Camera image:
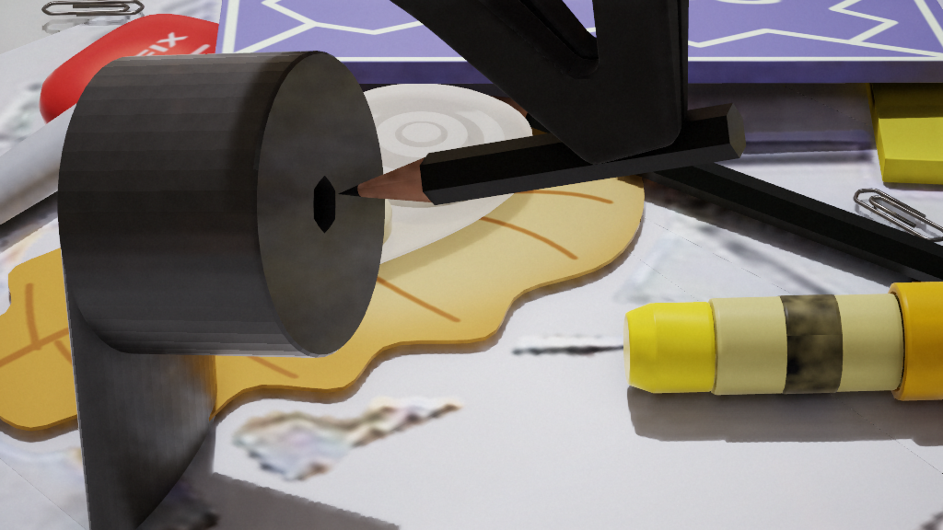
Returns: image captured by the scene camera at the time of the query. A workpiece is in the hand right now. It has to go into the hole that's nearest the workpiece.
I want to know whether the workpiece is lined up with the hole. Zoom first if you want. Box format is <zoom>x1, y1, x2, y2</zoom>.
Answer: <zoom>230, 70, 490, 330</zoom>
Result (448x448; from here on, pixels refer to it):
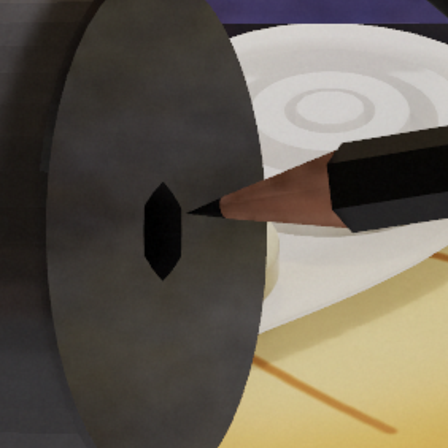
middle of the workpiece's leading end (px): [185, 213]
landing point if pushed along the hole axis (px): [157, 213]
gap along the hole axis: 3 mm
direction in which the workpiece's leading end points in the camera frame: [-0.90, 0.13, 0.43]
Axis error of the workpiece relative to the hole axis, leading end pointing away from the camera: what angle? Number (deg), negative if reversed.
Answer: 4
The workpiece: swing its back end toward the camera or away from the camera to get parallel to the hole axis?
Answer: away
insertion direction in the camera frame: [-0.93, -0.01, 0.37]
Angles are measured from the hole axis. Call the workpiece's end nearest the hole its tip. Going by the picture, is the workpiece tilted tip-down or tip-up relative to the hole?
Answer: tip-down
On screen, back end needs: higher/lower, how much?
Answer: Lower, 8°
